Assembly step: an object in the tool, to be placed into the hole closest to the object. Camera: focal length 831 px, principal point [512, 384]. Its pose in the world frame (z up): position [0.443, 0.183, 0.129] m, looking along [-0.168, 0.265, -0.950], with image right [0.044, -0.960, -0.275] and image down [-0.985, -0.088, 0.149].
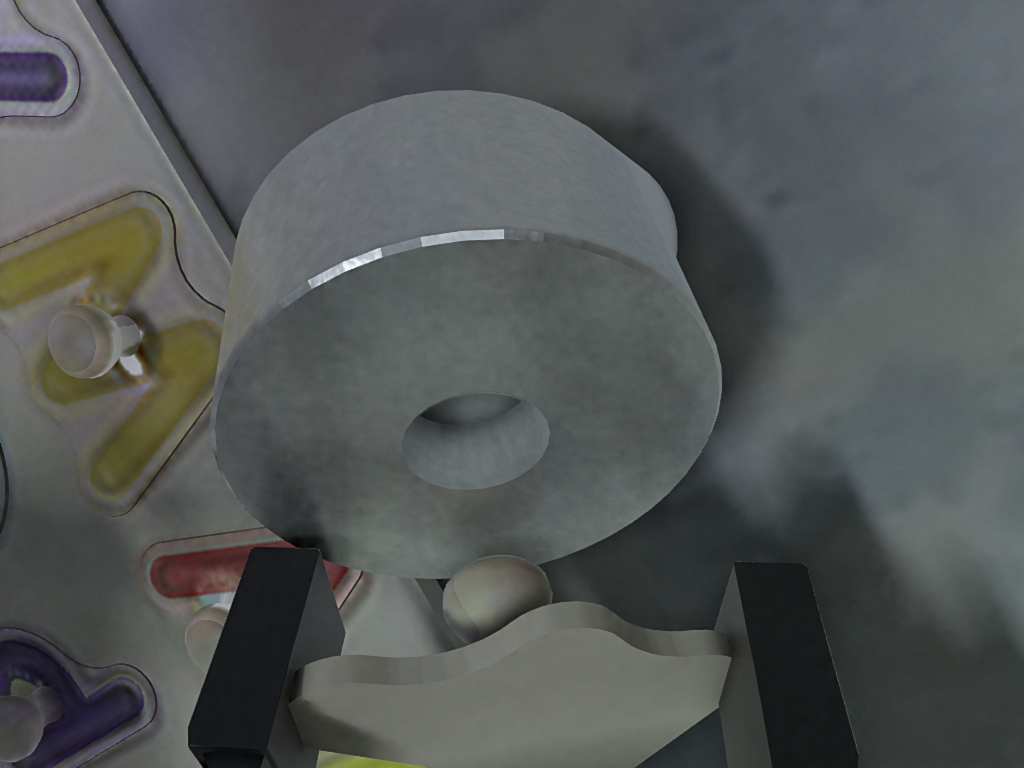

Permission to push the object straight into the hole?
No. Tilt the object's rear end 4.6° further from the camera, pivoting on its leading end. Shift the object 0.020 m nearer to the camera. Then guide it straight in.
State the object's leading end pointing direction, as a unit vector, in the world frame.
[0.50, 0.41, -0.76]
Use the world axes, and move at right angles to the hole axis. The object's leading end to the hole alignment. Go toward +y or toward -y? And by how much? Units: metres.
-y, 0.002 m
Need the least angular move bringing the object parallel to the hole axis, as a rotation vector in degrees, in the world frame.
[0, -4, -2]
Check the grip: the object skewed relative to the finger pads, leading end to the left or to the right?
left
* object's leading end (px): [492, 574]
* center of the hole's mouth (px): [476, 443]
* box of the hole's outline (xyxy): [401, 391, 549, 490]
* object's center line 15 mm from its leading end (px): [513, 693]
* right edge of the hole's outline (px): [549, 432]
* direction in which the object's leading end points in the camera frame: [-0.16, -0.65, 0.75]
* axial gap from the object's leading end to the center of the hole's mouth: 0.003 m
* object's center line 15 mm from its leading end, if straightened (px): [511, 699]
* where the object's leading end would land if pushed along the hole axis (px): [489, 553]
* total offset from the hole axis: 0.020 m
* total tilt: 4.8°
